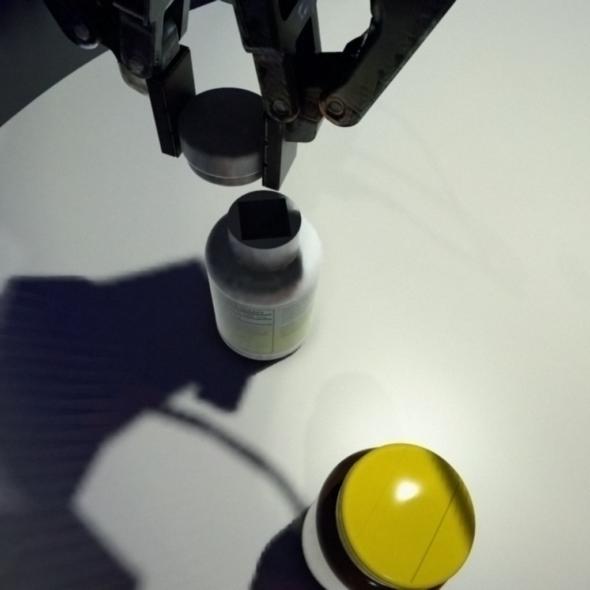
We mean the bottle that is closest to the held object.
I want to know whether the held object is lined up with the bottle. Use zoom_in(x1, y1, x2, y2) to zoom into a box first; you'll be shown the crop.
zoom_in(160, 70, 370, 280)
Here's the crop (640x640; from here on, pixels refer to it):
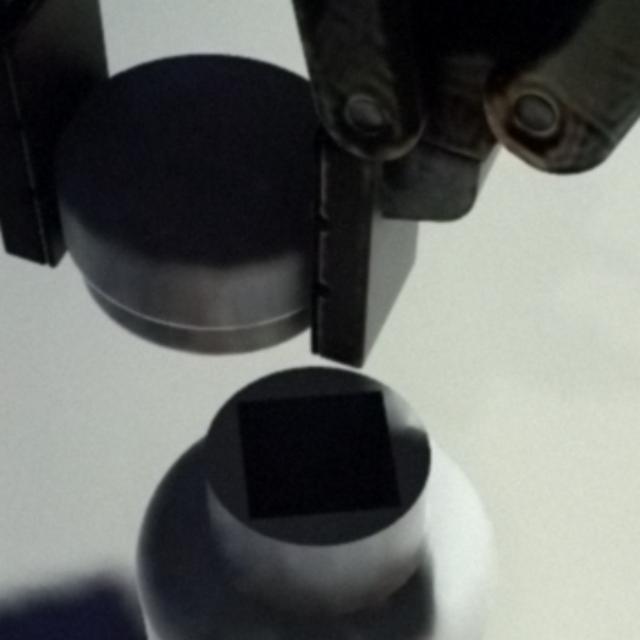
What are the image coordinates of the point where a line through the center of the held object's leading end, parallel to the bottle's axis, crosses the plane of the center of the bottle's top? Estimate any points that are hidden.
(223, 350)
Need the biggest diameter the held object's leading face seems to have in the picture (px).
270
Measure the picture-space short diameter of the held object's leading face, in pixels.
194
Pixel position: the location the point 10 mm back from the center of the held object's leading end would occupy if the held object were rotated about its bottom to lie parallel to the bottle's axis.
(211, 196)
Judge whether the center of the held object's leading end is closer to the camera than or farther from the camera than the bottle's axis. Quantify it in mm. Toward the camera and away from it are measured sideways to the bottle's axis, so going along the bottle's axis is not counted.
19.4 mm farther
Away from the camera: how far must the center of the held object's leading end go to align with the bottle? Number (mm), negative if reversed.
-19.4
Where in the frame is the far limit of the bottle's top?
(312, 365)
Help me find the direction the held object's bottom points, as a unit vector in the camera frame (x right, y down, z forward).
[-0.07, 0.50, 0.86]
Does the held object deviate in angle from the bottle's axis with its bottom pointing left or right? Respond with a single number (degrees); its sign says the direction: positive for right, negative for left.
-1
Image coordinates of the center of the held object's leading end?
(215, 253)
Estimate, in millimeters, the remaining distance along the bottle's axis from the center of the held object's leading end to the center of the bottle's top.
19.1 mm
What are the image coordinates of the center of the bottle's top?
(317, 453)
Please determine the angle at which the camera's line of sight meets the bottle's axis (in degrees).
38
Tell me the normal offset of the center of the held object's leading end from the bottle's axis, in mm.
23.3
